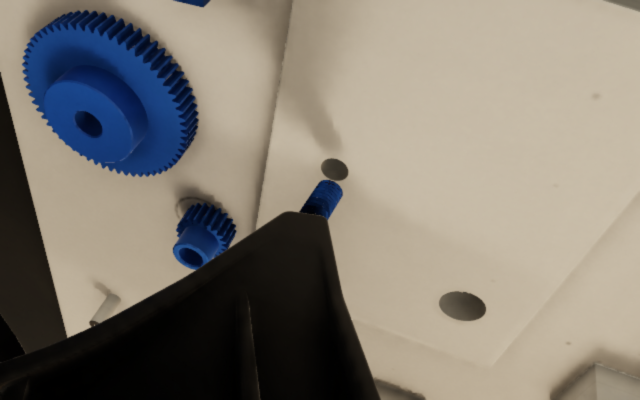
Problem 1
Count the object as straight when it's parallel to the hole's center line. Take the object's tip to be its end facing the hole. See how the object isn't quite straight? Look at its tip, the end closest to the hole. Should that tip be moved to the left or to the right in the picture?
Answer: Left
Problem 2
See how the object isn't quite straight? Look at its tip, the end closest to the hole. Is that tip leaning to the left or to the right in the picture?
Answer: Right
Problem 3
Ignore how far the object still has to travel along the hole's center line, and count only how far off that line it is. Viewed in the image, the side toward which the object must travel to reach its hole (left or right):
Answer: Left
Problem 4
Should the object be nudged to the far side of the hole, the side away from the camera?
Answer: Yes
